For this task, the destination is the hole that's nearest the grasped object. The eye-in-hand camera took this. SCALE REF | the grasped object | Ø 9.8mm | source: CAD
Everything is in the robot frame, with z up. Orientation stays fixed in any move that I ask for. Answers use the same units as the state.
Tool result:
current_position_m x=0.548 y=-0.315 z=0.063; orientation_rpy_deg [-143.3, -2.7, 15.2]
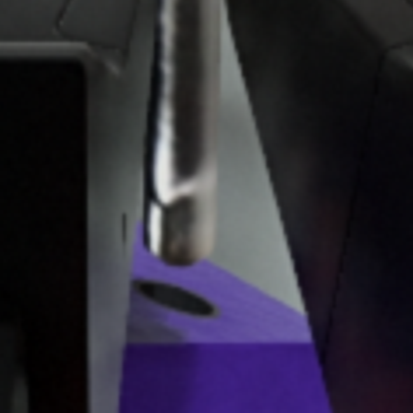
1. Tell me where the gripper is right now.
x=0.548 y=-0.315 z=0.063
